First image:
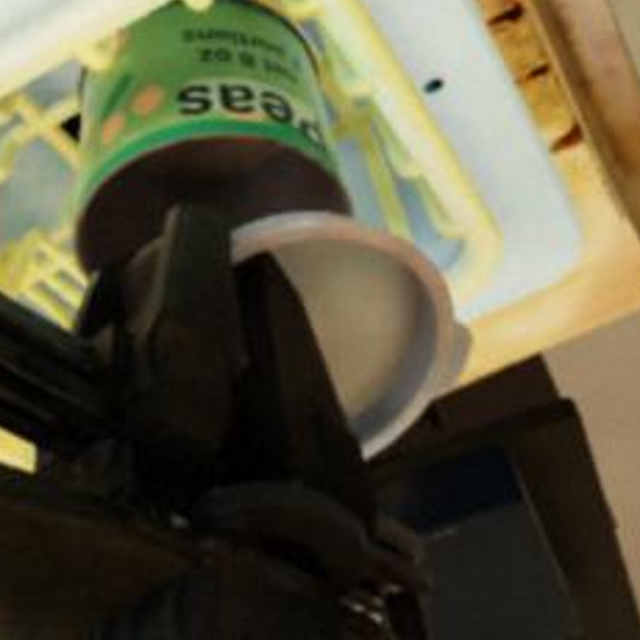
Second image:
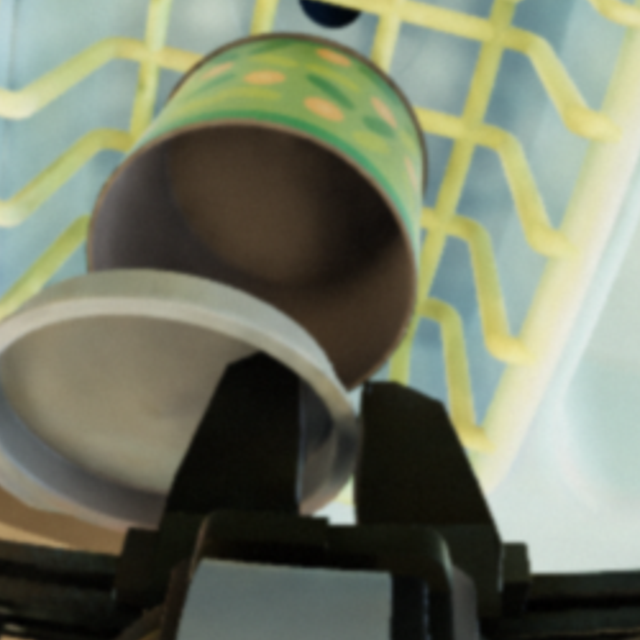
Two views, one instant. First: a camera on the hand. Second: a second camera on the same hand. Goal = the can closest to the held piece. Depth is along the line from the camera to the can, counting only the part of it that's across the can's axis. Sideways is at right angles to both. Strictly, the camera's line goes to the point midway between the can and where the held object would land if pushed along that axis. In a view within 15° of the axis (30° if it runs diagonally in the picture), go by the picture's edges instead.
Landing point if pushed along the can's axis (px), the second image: [201, 312]

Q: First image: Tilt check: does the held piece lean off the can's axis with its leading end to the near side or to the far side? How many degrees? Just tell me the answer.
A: 12.3° to the far side

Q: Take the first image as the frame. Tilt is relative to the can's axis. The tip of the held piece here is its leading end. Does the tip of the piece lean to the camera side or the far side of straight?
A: It leans to the far side, by 12.3°.
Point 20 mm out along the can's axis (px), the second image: [224, 335]
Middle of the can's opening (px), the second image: [247, 277]

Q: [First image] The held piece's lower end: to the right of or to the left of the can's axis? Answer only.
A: Right
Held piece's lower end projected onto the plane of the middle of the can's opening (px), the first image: [270, 236]
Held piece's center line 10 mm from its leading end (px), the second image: [155, 439]
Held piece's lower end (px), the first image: [287, 332]
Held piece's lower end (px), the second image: [165, 393]

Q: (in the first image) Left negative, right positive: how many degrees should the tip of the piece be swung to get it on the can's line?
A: 7.7°

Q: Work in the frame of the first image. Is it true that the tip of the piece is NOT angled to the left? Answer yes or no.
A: no
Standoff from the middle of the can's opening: 26.6 mm

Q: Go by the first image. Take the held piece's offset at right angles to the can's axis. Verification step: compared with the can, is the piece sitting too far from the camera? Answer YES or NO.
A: YES

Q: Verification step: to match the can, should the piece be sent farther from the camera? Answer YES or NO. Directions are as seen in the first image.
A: NO
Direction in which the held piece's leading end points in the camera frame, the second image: [0.08, -0.55, 0.83]
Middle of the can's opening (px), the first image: [215, 238]

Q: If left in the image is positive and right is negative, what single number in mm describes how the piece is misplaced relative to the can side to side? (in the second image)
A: +5.5 mm
